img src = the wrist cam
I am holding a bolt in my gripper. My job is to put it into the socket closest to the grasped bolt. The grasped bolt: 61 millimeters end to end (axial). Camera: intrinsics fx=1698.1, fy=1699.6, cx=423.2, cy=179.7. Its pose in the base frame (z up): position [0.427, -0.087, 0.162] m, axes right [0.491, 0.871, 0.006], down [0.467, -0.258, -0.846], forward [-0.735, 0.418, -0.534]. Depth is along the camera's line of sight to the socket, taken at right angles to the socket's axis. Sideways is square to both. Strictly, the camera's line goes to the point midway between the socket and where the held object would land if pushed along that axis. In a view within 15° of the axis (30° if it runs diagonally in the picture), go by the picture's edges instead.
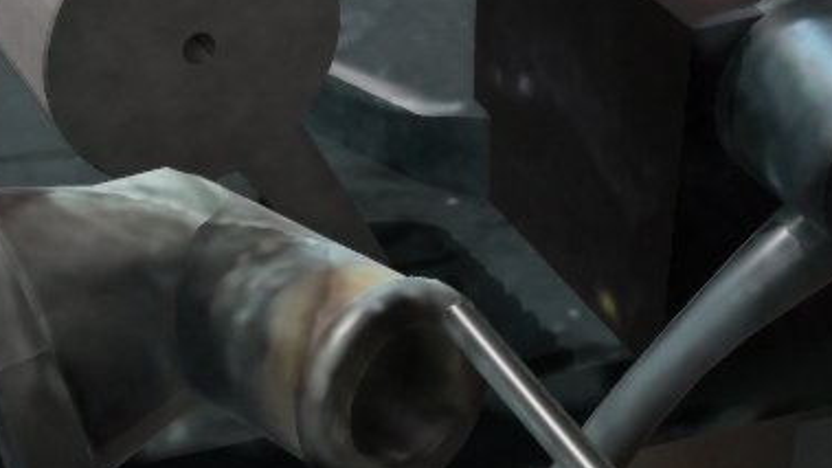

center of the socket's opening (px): (199, 48)
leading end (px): (455, 313)
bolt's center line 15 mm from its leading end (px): (526, 396)
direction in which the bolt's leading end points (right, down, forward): [-0.50, -0.54, 0.67]
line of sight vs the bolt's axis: 52°
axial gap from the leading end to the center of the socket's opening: 71.7 mm
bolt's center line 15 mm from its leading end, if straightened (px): (525, 386)
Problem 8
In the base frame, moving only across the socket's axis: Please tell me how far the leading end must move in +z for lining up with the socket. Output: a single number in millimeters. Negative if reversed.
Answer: +1.5
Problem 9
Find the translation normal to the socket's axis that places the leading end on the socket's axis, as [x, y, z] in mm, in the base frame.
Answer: [0.0, -1.1, 1.5]
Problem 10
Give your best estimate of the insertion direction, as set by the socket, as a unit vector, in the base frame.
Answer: [-1.00, 0.00, 0.00]
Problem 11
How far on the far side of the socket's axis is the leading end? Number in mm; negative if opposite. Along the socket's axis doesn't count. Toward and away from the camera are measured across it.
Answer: +1.8
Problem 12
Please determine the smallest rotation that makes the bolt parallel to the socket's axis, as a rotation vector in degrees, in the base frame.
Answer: [0, -6, -1]
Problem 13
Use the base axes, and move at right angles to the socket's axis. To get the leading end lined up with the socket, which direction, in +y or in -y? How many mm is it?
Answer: 1.1 mm -y
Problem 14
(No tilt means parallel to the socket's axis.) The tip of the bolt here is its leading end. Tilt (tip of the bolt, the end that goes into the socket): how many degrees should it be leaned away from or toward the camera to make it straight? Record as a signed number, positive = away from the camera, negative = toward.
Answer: 5°
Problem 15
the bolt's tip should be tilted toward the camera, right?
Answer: no
